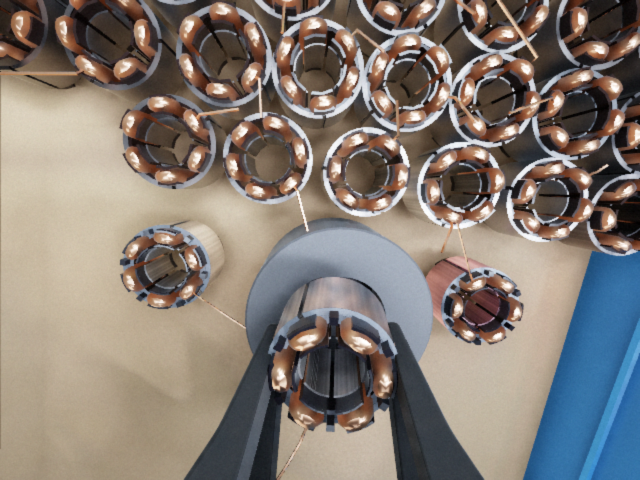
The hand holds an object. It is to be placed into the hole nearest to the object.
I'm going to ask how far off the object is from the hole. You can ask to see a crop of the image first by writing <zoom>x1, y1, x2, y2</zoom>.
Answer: <zoom>230, 230, 480, 480</zoom>
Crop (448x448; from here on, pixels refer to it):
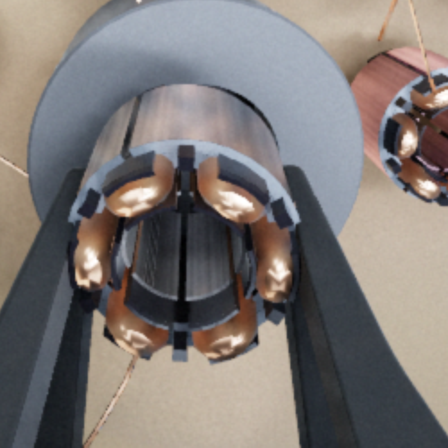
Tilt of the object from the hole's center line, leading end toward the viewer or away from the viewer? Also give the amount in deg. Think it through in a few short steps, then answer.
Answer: If it were straight, the object would be seen about 25° from end-on
It's seen about 28° from end-on
Its tail end leans 28 - 25 = 3° away from the viewer, so its leading end points toward the viewer
Answer: toward, 3 degrees
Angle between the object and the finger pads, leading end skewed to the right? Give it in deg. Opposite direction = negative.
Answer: 1
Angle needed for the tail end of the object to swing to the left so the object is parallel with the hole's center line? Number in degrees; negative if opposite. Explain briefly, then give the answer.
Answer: Leading end at (186, 160)
30 mm back along its center line: (183, 255)
If it were straight, that would be at (203, 243)
The difference has a component of 22.9 px to the left
At about 6.51 px/mm, that's 22.9 / 6.51 = 3.5 mm
Its tail end leans asin(3.5 / 30) = 7° that way, so its leading end points to the right
Answer: -7
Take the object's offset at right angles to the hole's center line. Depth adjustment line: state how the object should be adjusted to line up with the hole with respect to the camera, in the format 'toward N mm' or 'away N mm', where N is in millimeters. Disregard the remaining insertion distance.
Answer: away 7.2 mm
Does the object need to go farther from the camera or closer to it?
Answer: Farther from the camera, by 7.2 mm.
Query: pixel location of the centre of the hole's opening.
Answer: (198, 164)
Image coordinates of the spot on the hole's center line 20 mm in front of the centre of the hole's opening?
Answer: (209, 208)
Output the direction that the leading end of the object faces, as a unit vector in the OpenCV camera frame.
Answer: [0.06, -0.24, 0.97]
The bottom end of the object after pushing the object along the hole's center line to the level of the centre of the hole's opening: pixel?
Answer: (181, 138)
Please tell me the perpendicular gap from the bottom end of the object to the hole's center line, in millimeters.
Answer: 7.5 mm
